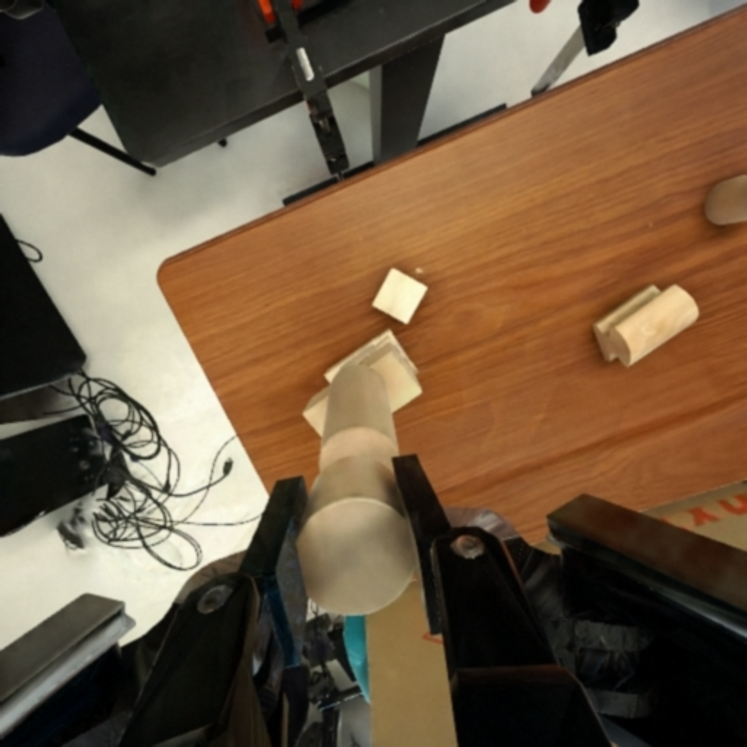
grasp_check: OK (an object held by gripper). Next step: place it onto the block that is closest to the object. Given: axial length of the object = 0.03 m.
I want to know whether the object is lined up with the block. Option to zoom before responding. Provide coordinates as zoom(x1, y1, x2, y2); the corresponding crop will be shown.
zoom(210, 350, 510, 650)
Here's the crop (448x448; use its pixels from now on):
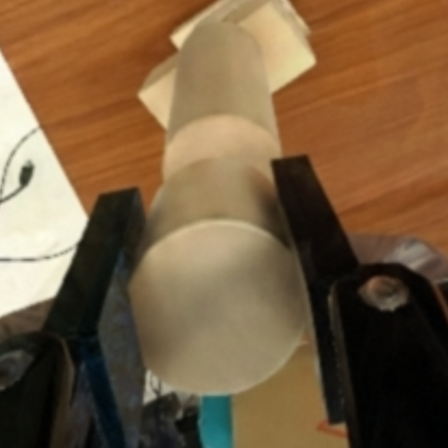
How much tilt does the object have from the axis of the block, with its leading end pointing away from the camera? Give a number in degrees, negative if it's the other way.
10
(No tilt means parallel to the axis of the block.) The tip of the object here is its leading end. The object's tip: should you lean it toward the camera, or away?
toward
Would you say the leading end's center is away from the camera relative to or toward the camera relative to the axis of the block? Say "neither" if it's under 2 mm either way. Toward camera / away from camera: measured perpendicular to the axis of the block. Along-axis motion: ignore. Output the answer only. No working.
neither
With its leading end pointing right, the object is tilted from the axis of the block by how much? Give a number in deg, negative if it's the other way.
-3
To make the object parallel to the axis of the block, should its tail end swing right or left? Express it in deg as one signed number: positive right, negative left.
-3
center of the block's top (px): [222, 171]
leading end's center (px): [216, 222]
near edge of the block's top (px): [228, 114]
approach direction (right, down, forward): [0.01, -0.25, 0.97]
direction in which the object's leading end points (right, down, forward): [-0.05, -0.07, 1.00]
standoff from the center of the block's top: 22.3 mm
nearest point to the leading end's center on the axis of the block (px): [217, 225]
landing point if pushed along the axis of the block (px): [222, 169]
